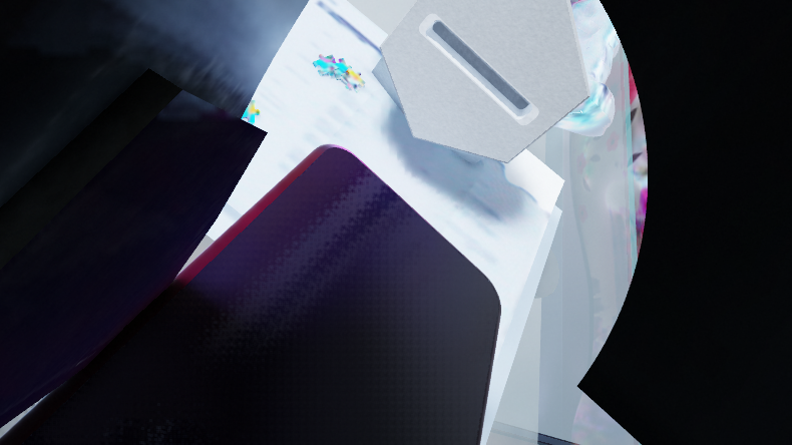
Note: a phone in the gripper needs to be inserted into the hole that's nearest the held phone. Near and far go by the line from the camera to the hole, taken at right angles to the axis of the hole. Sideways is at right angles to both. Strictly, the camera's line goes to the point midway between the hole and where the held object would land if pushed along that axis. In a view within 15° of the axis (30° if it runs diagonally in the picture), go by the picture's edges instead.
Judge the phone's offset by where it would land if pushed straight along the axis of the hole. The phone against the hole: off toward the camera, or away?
away
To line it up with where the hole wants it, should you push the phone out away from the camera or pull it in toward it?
Pull in
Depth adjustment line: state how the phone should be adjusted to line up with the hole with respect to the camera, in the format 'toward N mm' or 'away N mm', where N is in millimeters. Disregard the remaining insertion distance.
toward 3.3 mm
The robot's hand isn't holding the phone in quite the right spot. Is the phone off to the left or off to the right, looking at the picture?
It's off to the right.
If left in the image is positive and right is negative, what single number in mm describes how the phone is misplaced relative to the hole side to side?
-5.4 mm
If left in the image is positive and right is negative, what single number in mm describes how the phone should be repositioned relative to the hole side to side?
+5.4 mm
